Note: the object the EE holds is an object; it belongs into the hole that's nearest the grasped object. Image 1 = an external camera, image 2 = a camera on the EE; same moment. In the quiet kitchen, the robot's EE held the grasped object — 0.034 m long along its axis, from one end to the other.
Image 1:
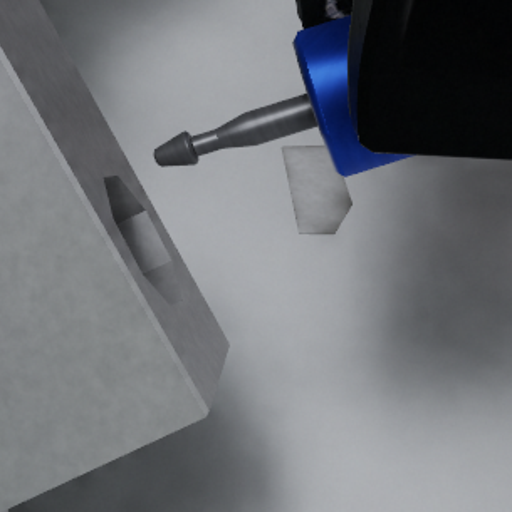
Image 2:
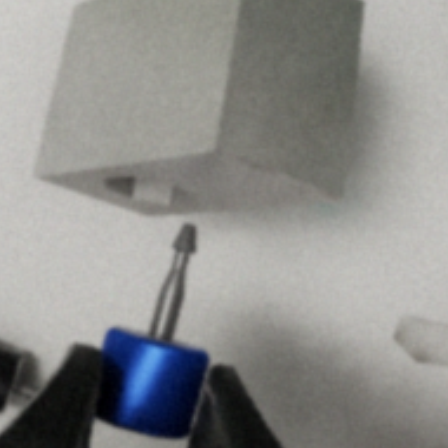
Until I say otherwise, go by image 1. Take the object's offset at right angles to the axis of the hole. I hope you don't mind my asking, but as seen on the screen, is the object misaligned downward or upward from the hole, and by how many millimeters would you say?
Upward, 8 mm
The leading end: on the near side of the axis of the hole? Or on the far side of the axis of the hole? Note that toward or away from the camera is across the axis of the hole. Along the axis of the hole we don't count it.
far side
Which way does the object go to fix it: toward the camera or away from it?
Toward the camera, 3 mm.
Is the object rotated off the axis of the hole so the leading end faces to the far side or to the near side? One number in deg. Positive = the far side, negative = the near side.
-0.8
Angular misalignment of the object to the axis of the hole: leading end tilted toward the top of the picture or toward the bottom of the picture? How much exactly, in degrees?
7.6° up
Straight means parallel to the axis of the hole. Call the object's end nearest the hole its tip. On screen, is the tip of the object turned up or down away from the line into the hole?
up
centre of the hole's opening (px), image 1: (144, 240)
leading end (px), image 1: (155, 158)
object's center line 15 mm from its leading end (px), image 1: (278, 120)
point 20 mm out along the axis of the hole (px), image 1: (300, 167)
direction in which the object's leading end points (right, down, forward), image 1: [-0.95, 0.30, -0.02]
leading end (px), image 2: (190, 224)
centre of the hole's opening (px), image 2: (151, 191)
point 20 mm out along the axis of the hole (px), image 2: (128, 306)
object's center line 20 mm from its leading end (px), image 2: (159, 341)
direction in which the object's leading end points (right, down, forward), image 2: [0.25, -0.92, 0.30]
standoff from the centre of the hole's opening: 5 mm
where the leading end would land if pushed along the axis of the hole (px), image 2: (195, 195)
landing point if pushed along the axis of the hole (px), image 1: (116, 177)
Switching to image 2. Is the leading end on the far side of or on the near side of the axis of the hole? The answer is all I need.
near side
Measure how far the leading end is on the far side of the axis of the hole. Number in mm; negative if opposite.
-4
